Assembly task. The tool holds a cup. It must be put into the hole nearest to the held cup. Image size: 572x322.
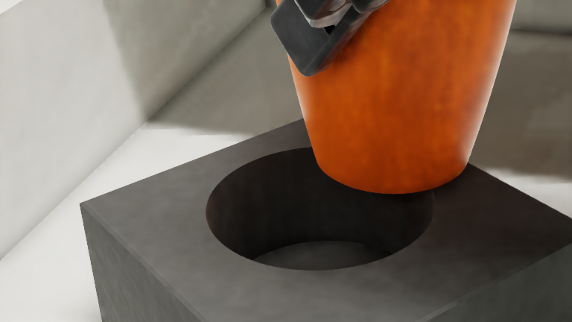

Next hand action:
Shift the cup 24 mm left and 24 mm towards the camera. Then guide it straight in.
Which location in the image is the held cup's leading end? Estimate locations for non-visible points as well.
(391, 156)
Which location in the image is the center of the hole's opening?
(319, 202)
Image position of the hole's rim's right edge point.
(435, 199)
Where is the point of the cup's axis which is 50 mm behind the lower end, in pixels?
(394, 15)
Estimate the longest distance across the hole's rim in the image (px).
230 px
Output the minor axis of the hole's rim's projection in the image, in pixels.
123 px
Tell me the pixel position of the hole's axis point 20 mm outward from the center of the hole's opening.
(317, 147)
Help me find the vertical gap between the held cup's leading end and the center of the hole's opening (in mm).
3 mm
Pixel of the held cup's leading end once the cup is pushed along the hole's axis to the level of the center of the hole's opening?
(391, 162)
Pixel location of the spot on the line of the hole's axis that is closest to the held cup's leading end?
(319, 195)
